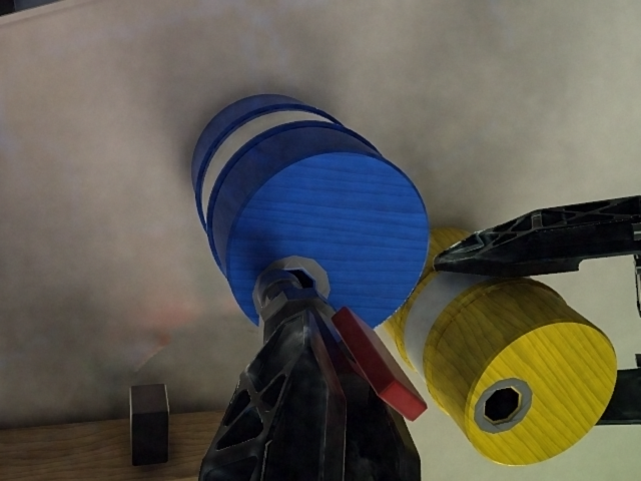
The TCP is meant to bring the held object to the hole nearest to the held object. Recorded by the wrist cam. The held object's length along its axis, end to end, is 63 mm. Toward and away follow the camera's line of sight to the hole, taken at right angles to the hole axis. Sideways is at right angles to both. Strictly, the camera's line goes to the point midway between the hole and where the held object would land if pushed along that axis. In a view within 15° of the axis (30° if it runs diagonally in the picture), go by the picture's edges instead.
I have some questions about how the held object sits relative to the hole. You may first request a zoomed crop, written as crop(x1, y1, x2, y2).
crop(170, 190, 340, 360)
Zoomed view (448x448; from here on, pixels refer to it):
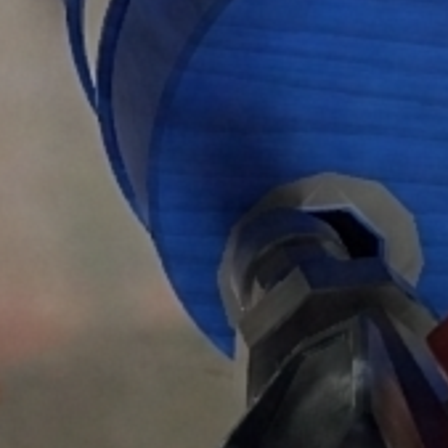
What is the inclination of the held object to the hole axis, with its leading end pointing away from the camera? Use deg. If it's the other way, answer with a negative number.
-6
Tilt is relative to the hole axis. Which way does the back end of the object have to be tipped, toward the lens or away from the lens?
Toward the lens
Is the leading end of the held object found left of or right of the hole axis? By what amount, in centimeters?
left, 0.29 cm
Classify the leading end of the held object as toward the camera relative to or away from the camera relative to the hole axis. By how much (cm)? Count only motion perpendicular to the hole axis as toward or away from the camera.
toward, 0.63 cm
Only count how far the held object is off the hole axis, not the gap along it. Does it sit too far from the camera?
No.
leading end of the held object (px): (276, 246)
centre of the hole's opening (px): (321, 270)
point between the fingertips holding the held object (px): (415, 379)
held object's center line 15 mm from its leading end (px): (318, 323)
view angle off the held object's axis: 34 degrees
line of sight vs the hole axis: 30 degrees
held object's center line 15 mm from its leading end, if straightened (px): (311, 312)
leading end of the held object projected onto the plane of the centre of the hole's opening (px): (272, 237)
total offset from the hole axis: 0.69 cm
